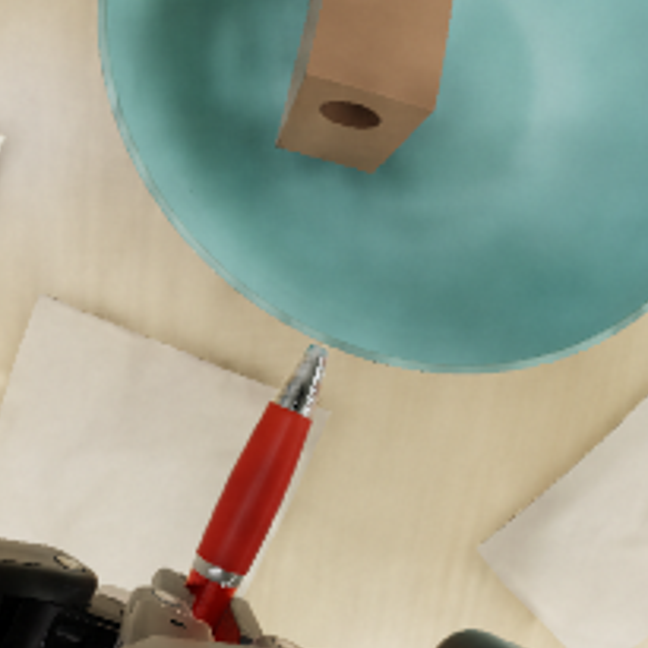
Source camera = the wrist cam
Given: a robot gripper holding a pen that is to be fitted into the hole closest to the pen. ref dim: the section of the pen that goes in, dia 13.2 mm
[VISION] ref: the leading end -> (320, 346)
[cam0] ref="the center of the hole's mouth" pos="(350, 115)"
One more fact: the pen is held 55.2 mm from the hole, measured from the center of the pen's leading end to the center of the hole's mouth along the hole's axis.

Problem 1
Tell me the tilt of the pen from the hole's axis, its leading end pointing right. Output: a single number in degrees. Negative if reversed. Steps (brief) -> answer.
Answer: Leading end at (320, 346)
50 mm back along its center line: (225, 554)
If it were straight, that would be at (267, 569)
The difference has a component of 43.8 px left
At about 4.52 px/mm, that's 43.8 / 4.52 = 9.7 mm
Its tail end leans asin(9.7 / 50) = 11° that way, so its leading end points right
=> 11

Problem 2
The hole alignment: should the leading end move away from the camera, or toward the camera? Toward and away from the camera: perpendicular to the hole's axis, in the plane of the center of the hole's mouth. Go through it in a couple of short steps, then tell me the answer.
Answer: Leading end at (320, 346), hole at (350, 115)
Gap along the axis ≈ 55.2 mm
Pushed straight in, it lands at (370, 114)
Its miss has a component of 5.1 px toward the camera
Scale that way ≈ 1.69 px/mm
Offset = 5.1 / 1.69 = 3.0 mm
=> away

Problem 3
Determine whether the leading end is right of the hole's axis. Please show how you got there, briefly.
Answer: Leading end at (320, 346), hole at (350, 115)
Gap along the axis ≈ 55.2 mm
Pushed straight in, it lands at (370, 114)
Its miss has a component of 20.1 px right
Scale that way ≈ 4.35 px/mm
Offset = 20.1 / 4.35 = 4.6 mm
=> yes

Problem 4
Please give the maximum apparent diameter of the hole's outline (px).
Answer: 63 px

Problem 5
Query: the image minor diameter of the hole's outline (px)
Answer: 24 px

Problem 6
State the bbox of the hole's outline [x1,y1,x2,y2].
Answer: [319, 101, 381, 128]

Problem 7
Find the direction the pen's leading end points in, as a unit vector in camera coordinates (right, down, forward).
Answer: [0.41, -0.91, -0.07]
